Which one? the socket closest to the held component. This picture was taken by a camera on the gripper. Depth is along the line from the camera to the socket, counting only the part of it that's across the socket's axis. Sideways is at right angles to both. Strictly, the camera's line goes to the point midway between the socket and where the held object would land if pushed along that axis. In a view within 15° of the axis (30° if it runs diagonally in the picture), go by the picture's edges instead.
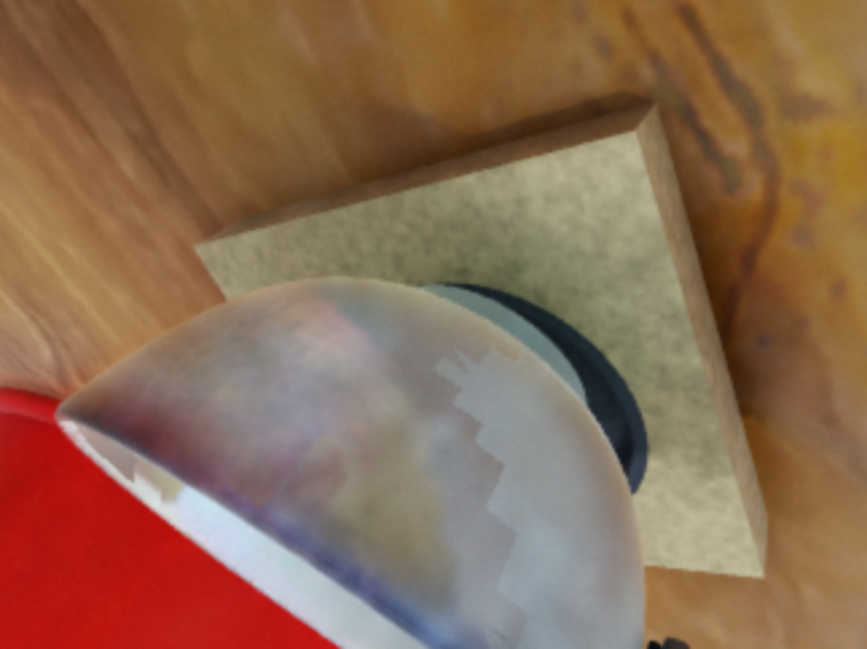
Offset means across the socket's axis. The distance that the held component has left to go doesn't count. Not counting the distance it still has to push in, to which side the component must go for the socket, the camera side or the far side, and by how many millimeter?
To the far side, 26.6 mm.
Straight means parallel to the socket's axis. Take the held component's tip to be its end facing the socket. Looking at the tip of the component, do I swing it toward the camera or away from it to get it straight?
Away
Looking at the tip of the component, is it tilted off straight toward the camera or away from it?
Toward
